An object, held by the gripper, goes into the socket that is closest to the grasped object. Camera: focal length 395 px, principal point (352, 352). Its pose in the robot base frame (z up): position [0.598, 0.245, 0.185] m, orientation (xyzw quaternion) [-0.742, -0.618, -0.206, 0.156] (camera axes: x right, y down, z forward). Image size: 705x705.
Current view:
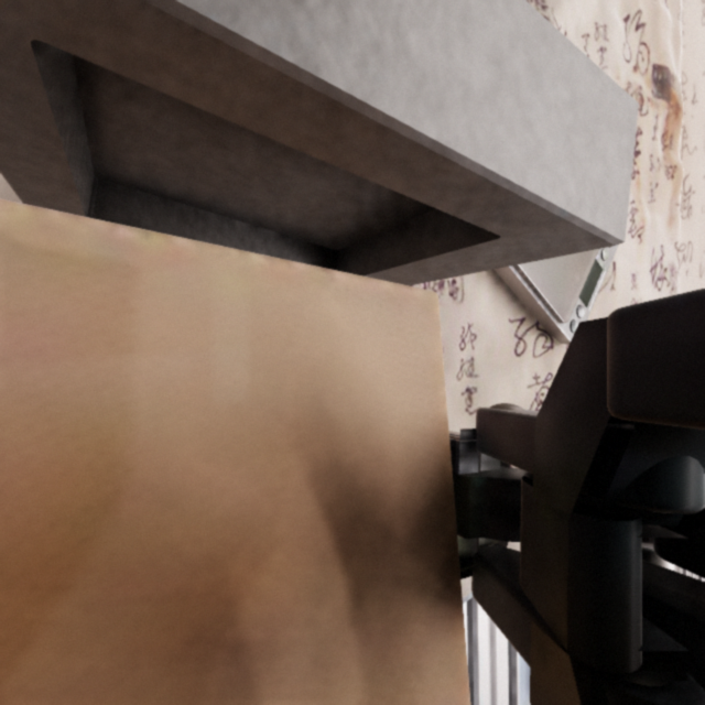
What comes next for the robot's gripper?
Swing the object's tail end 6° to the left and 11° away from the viewer, pivoting on its leading end. Shift the object 8 mm to the right. Then push it straight in.
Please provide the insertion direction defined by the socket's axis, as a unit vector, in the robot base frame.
[-0.95, 0.32, 0.00]
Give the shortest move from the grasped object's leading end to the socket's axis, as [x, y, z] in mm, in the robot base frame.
[2.7, 7.9, 1.3]
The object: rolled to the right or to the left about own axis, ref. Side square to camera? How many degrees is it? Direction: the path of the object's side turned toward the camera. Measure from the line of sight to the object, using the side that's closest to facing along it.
Right, 11°
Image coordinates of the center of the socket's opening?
(264, 228)
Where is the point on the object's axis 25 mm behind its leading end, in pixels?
(197, 458)
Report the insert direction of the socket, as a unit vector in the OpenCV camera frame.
[0.13, -0.99, 0.05]
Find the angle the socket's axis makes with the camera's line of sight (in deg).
72°
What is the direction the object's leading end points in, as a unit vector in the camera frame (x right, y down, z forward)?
[-0.03, -0.98, 0.20]
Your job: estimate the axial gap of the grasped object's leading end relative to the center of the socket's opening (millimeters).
18 mm
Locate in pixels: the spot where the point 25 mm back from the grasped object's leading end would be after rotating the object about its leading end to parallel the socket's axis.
(182, 454)
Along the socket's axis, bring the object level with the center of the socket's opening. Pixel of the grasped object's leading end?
(218, 216)
